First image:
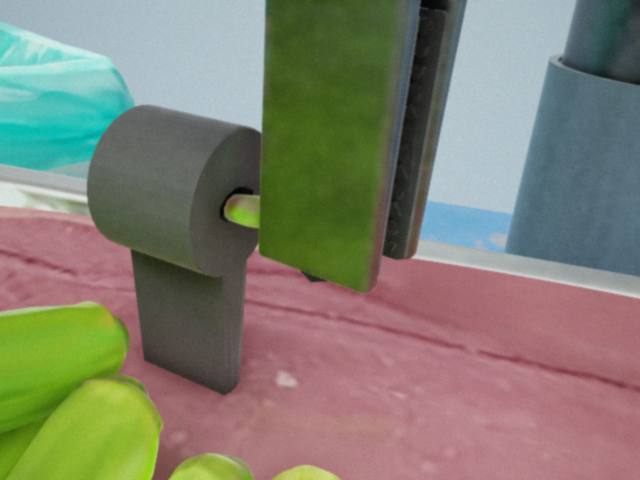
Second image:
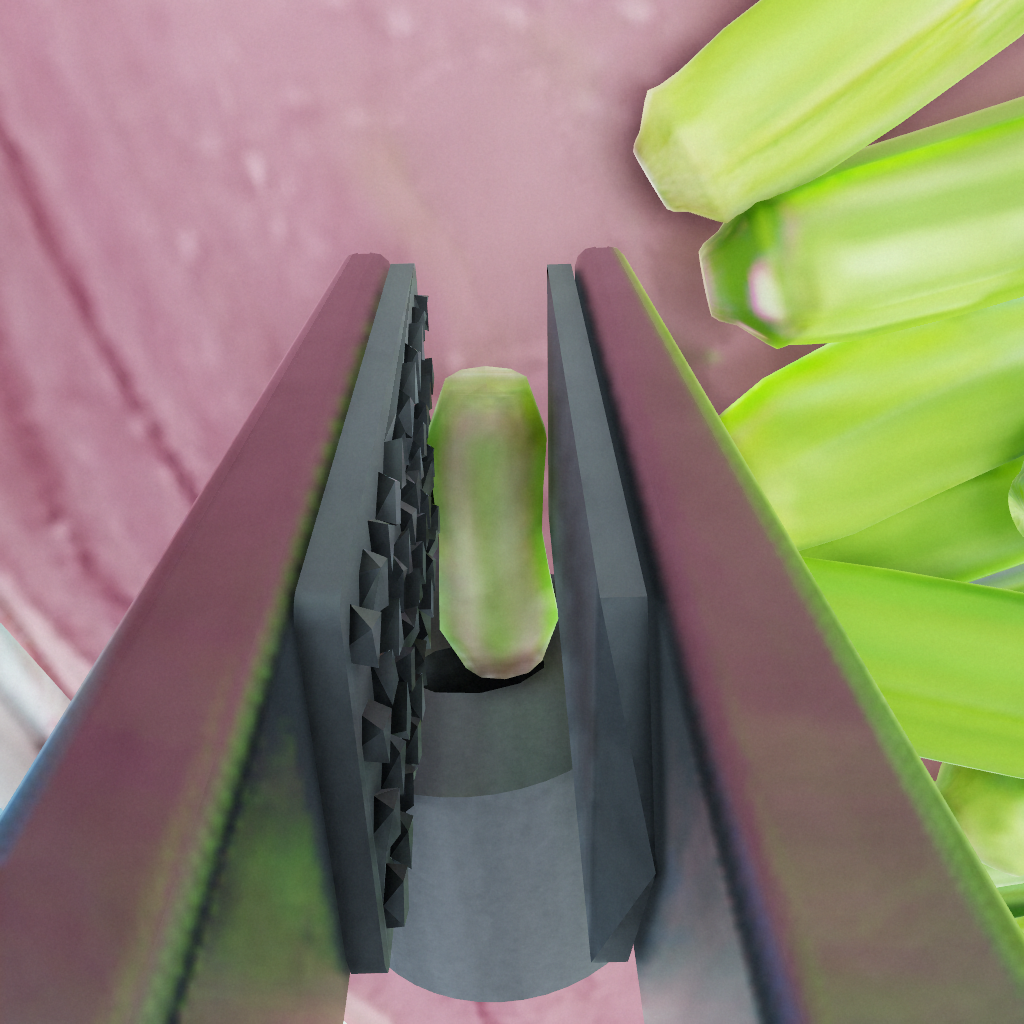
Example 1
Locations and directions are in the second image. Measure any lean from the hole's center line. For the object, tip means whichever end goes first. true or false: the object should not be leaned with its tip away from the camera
true

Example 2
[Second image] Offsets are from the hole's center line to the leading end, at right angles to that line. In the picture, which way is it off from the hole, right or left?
right

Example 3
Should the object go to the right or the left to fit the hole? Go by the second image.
It should go to the left.
